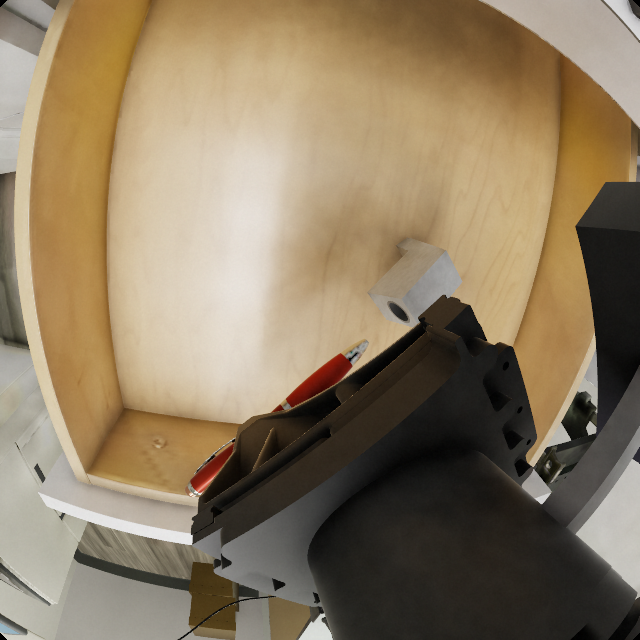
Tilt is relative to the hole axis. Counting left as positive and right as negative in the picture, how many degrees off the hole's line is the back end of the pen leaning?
4°

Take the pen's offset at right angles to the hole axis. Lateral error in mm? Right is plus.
-1.6 mm

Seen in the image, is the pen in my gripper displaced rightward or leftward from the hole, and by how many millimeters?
Leftward, 1.6 mm

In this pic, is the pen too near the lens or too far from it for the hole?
Too far
